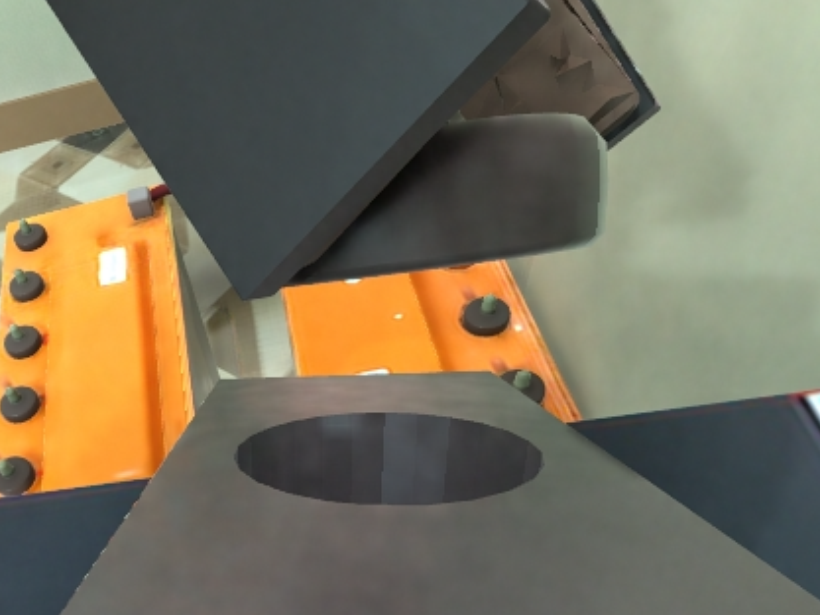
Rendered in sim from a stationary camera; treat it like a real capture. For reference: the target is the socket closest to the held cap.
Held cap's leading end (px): x=410, y=268
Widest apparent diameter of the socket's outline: 311 px
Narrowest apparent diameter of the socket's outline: 94 px
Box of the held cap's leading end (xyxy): [244, 244, 603, 291]
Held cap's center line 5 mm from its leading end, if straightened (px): x=413, y=217
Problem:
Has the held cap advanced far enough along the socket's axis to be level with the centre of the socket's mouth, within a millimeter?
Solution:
No
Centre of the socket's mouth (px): x=381, y=449
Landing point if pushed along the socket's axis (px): x=400, y=453
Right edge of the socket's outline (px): x=541, y=452
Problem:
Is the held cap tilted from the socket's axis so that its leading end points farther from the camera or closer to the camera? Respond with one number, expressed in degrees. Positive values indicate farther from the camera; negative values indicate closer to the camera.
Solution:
-1
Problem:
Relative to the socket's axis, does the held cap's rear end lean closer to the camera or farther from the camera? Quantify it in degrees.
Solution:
1° farther
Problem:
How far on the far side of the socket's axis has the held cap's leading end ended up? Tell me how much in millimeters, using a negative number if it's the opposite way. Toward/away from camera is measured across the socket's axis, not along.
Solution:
-1.7
